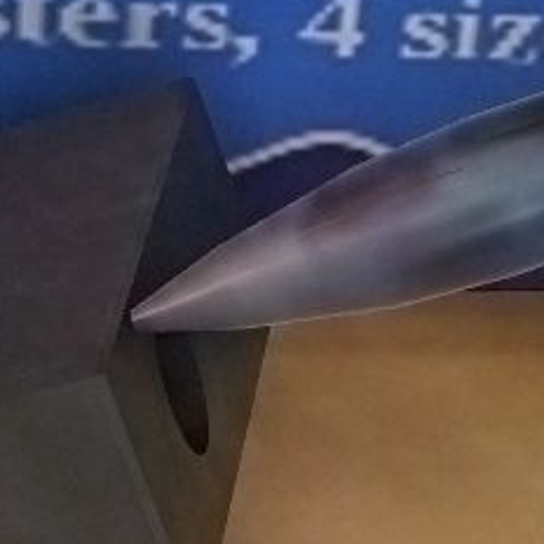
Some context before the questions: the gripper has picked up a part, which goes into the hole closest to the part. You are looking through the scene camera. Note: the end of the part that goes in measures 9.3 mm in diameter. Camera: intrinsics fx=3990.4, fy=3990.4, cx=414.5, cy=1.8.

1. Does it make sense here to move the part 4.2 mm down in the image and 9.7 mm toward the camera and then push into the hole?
Not yet. That move goes the wrong way. Tilt the part's tail end 3.5° down in the image, pivoting on its leading end. Move the part 4.2 mm down in the image and 9.7 mm away from the camera. Then guide it straight in.
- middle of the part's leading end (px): (135, 321)
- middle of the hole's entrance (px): (182, 379)
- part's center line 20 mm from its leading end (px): (444, 213)
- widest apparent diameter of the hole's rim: 157 px
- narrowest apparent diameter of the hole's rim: 38 px
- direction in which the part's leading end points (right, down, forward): [-0.93, 0.33, 0.18]
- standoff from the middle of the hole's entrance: 0.5 mm
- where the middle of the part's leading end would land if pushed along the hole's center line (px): (127, 323)
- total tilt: 3.8°
